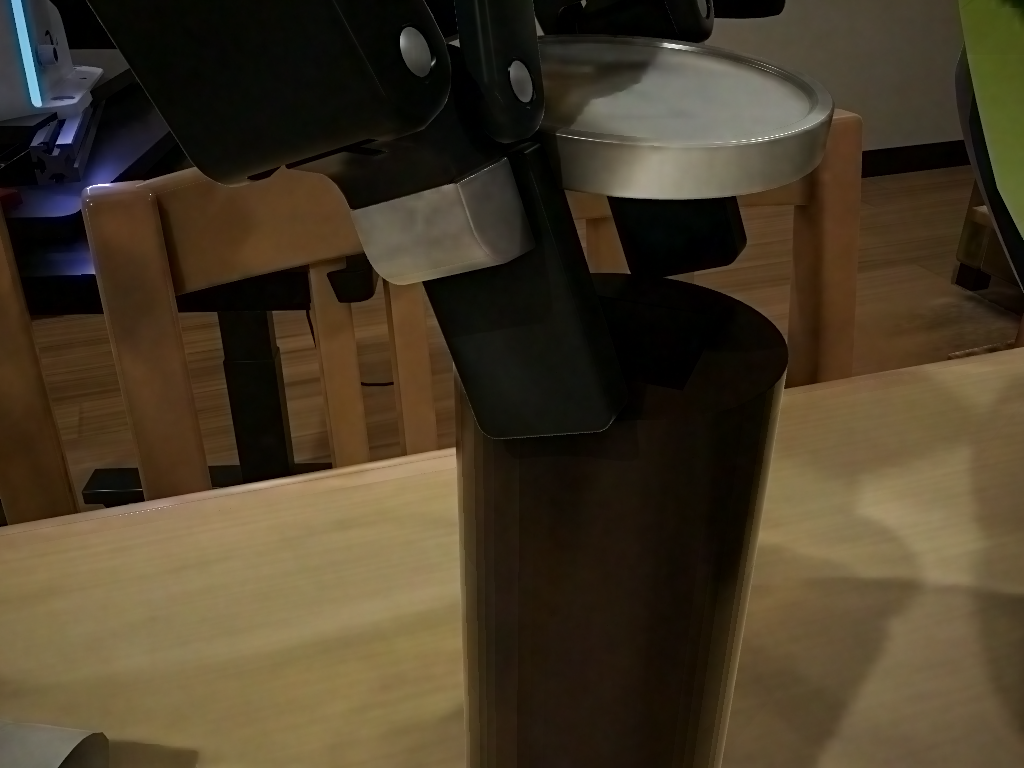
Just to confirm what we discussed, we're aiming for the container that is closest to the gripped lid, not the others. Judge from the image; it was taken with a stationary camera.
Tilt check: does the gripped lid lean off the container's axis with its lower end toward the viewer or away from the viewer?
Away
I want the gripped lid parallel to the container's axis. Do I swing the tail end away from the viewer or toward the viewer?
Away
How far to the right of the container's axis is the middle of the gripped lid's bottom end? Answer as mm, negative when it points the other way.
-0.8
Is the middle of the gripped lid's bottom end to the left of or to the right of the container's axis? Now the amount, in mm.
0.8 mm left
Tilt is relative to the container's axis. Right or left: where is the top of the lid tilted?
right
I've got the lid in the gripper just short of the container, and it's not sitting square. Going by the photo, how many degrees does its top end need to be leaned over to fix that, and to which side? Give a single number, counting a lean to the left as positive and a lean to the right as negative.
3°
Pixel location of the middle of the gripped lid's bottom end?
[625, 127]
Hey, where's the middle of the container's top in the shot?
[618, 334]
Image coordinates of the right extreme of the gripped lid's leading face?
[821, 143]
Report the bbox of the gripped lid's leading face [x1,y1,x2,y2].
[434, 76, 823, 200]
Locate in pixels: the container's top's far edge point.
[621, 272]
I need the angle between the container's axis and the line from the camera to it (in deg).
64
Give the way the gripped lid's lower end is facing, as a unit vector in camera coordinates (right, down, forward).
[-0.04, 0.84, 0.54]
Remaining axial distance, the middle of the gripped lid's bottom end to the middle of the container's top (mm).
33.7 mm
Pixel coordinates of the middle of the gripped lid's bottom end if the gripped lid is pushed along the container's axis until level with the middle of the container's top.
[613, 334]
